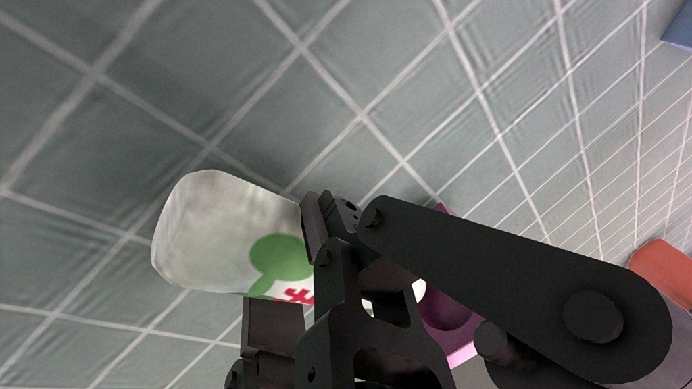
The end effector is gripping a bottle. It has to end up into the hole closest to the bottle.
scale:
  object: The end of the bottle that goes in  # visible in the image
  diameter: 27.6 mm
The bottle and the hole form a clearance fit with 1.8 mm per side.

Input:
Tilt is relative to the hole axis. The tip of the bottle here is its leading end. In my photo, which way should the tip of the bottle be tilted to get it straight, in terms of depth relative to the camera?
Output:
Away from the camera
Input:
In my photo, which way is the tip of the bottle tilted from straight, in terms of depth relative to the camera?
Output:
Toward the camera
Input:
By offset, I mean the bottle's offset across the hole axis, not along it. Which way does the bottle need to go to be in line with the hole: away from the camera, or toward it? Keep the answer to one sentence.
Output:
It needs to go toward the camera.
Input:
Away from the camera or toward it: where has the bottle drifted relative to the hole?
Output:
Away from it
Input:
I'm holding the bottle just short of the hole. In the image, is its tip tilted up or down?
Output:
Up
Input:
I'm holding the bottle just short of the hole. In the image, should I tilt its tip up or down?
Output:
Down
